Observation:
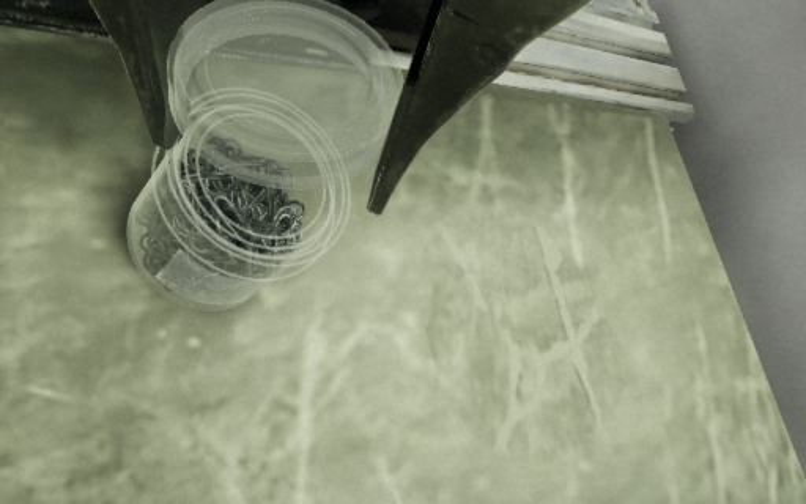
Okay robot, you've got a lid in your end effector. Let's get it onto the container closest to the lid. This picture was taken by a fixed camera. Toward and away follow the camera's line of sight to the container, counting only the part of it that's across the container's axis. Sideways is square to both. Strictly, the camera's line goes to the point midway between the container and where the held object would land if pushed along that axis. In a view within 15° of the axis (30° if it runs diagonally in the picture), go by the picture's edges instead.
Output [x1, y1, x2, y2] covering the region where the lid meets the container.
[80, 0, 470, 390]
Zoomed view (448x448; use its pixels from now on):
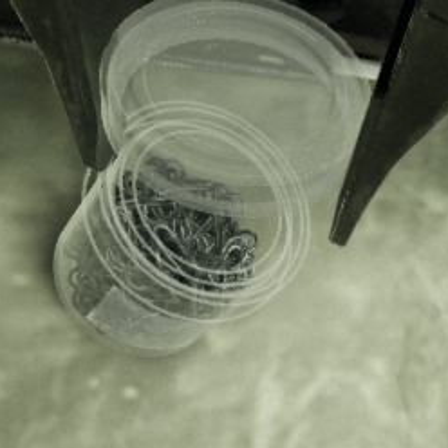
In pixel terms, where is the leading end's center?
(236, 116)
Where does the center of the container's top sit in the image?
(212, 198)
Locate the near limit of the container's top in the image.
(160, 260)
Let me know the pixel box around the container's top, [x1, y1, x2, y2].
[120, 116, 293, 285]
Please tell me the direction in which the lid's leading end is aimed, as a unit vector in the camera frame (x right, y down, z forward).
[-0.23, 0.53, 0.81]
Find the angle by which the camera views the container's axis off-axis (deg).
37°
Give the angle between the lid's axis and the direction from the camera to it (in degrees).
44°
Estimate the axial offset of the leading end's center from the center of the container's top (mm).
30.8 mm
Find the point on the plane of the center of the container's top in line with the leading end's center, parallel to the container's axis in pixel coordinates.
(184, 179)
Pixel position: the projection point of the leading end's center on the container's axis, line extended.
(266, 139)
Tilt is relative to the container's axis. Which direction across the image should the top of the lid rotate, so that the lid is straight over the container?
Right
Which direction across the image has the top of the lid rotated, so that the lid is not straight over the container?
Left
